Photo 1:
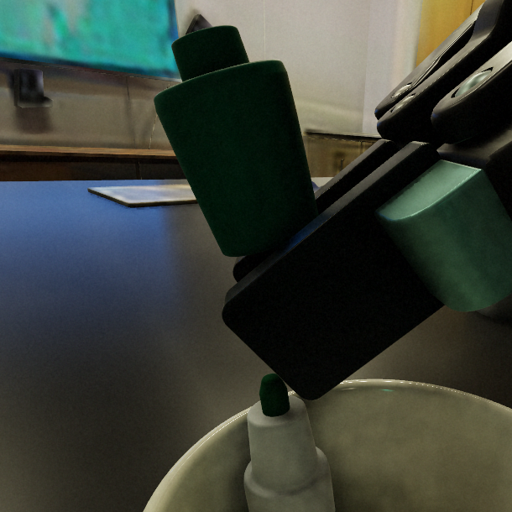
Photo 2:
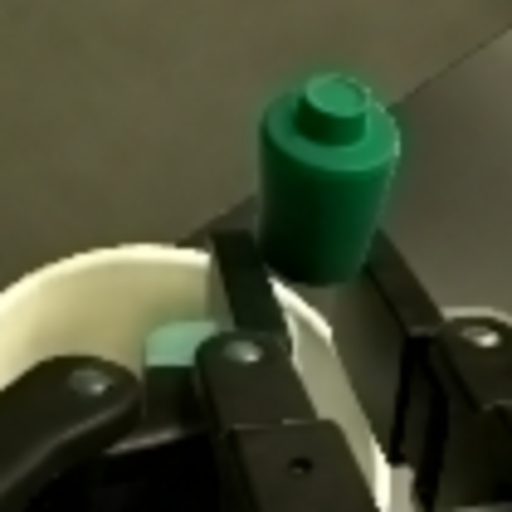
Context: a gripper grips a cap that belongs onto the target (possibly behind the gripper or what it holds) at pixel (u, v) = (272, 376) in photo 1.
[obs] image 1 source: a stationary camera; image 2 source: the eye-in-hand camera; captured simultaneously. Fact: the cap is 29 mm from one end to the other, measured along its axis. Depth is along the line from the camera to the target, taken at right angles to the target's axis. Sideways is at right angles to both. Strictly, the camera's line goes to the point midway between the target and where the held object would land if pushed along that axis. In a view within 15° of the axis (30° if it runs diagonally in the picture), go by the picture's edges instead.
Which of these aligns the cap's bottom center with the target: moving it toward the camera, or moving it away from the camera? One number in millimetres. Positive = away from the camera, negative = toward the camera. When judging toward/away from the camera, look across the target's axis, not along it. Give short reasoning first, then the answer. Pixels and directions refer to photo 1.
Photo 1: bottom at (272, 237), target at (272, 376)
Photo 2: bottom at (310, 248), target at (274, 313)
Let g be the gap along the axis, d the offset away from photo 1's camera, and s the offset to the right in photo 1
s ≈ 0.3 mm
In photo 1 it looks 22.6 mm out along the axis: 0.86 g + 0.51 d = 22.6
In photo 2 it looks 1.7 mm across the axis (right is positive): 0.92 d + 0.4 s = 1.7
Solving: g = 25.3 mm, d = 1.7 mm
Answer: -1.7
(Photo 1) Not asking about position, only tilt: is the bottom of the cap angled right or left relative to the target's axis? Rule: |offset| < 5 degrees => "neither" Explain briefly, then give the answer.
Bottom at (272, 237)
20 mm back along its center line: (224, 105)
If it were straight, that would be at (271, 100)
The difference has a component of 47.9 px left
At about 7.12 px/mm, that's 47.9 / 7.12 = 6.7 mm
Its top leans asin(6.7 / 20) = 20° that way, so its bottom points right
Answer: right
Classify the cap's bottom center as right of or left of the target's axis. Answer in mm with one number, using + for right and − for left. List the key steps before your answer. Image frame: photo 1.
Bottom at (272, 237), target at (272, 376)
Gap along the axis ≈ 25.2 mm
Pushed straight on, it lands at (273, 371)
Its miss has a component of 1.4 px right
Scale that way ≈ 5.5 px/mm
Offset = 1.4 / 5.5 = 0.3 mm
Answer: 0.3
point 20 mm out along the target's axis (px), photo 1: (271, 271)
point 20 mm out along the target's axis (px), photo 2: (292, 262)
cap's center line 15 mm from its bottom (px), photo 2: (322, 170)
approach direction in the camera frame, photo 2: [-0.02, 0.58, 0.81]
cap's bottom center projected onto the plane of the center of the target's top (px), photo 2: (285, 314)
